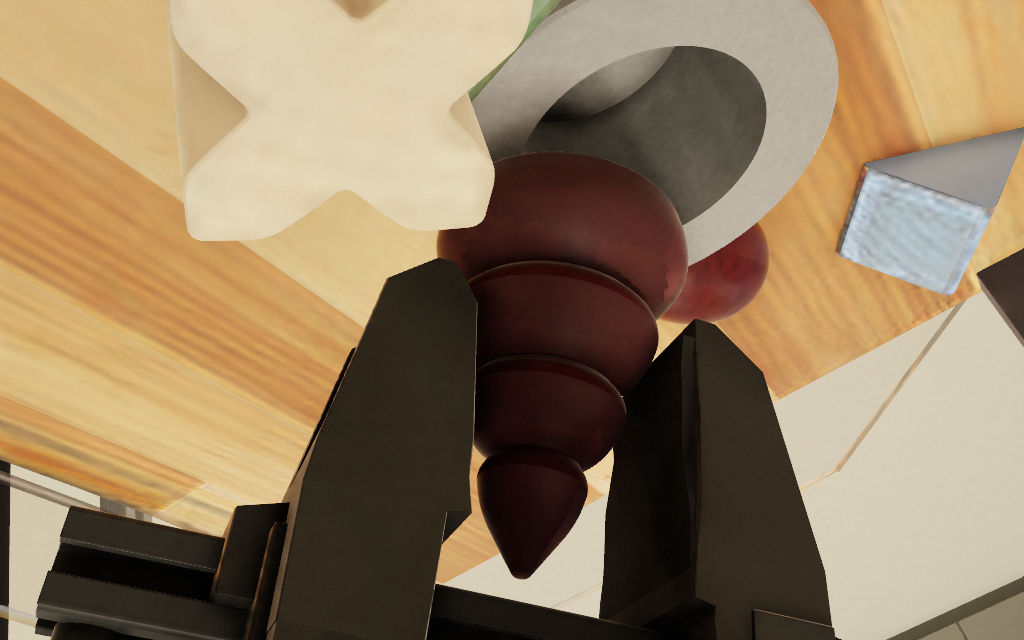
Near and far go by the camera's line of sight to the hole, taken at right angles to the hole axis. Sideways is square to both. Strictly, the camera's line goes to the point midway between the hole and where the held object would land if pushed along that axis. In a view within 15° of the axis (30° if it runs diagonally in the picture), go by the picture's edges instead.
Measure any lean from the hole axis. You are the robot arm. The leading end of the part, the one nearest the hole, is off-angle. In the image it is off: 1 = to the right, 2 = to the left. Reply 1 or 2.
1

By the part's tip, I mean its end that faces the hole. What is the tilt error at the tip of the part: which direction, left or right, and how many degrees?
Right, 24°

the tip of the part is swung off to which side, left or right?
right

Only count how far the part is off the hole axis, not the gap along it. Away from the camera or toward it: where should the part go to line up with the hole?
Away from it

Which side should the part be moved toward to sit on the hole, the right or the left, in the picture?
right

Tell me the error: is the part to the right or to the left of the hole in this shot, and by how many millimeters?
To the left, 13 millimeters

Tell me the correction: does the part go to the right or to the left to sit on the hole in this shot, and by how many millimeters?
To the right, 13 millimeters
